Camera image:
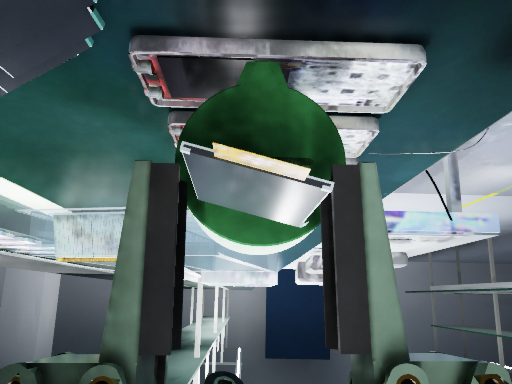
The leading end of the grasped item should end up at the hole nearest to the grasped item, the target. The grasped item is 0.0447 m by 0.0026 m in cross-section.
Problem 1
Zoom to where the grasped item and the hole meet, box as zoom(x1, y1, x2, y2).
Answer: zoom(130, 80, 350, 300)
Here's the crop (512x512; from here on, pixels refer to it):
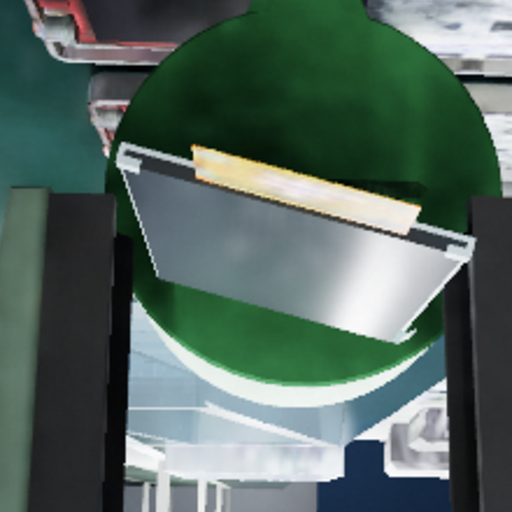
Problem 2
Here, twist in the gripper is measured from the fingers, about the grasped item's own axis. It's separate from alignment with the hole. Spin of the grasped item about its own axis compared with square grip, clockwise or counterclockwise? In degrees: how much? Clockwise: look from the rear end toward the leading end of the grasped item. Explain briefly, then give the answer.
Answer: Across its leading end, its midline runs from (158, 272) to (407, 340)
Square in the fingers, that would run from (152, 305) to (411, 307)
So it's rolled about 15° clockwise
Answer: 15° clockwise
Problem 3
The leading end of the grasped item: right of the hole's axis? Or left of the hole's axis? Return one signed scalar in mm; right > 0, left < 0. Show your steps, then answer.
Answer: Leading end at (282, 306), hole at (304, 187)
Gap along the axis ≈ 5.9 mm
Pushed straight in, it lands at (281, 312)
Its miss has a component of 22.8 px left
Scale that way ≈ 5.53 px/mm
Offset = 22.8 / 5.53 = 4.1 mm
Answer: -4.1
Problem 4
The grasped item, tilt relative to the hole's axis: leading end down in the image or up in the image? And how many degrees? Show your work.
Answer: Leading end at (282, 306)
50 mm back along its center line: (293, 227)
If it were straight, that would be at (290, 232)
The difference has a component of 5.5 px up in the image
At about 7.7 px/mm, that's 5.5 / 7.7 = 0.7 mm
Its rear end leans asin(0.7 / 50) = 1° that way, so its leading end points down in the image
Answer: 1° down
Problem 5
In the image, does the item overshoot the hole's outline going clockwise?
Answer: Yes.
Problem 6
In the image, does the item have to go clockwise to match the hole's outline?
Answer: No.
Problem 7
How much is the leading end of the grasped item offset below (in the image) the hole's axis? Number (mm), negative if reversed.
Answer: 23.4
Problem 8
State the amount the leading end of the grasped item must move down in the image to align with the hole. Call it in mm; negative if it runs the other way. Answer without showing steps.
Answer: -23.4
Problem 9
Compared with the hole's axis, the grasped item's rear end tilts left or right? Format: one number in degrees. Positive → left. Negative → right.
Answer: 0
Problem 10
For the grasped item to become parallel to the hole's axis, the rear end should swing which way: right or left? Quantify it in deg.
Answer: 0°
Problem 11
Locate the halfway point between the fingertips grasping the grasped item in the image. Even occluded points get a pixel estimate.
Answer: (290, 211)
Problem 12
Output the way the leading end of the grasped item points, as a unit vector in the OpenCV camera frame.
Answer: [-0.04, 0.24, 0.97]
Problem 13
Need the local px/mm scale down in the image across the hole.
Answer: 5.2
